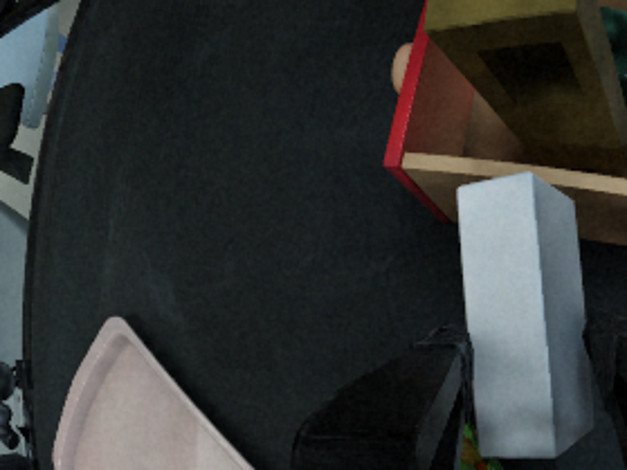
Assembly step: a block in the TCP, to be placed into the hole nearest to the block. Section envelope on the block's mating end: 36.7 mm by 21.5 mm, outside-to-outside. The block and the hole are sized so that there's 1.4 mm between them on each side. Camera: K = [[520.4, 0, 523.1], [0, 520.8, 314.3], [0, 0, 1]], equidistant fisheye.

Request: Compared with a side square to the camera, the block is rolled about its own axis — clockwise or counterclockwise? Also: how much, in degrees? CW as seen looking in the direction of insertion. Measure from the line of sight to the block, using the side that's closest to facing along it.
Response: Counterclockwise, 21.7°
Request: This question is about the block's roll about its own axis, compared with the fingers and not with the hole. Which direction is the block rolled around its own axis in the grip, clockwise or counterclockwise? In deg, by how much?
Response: Counterclockwise, 25.8°
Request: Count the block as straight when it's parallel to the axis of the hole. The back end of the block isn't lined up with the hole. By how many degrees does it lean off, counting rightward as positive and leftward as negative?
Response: +7.4°
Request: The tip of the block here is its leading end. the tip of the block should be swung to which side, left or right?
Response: right
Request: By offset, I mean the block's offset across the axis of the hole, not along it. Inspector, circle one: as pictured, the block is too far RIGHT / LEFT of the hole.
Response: Left
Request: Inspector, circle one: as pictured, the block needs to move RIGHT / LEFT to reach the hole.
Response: Right
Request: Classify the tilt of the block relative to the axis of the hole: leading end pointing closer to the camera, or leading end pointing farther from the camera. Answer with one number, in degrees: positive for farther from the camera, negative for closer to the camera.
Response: 0.1
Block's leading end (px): (519, 192)
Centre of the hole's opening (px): (536, 77)
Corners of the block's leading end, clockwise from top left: (454, 186), (530, 169), (574, 199), (511, 210)
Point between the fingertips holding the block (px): (528, 321)
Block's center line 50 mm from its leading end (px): (535, 369)
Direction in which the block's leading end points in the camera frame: [-0.09, -1.00, 0.03]
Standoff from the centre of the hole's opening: 37 mm
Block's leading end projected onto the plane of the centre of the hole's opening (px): (525, 76)
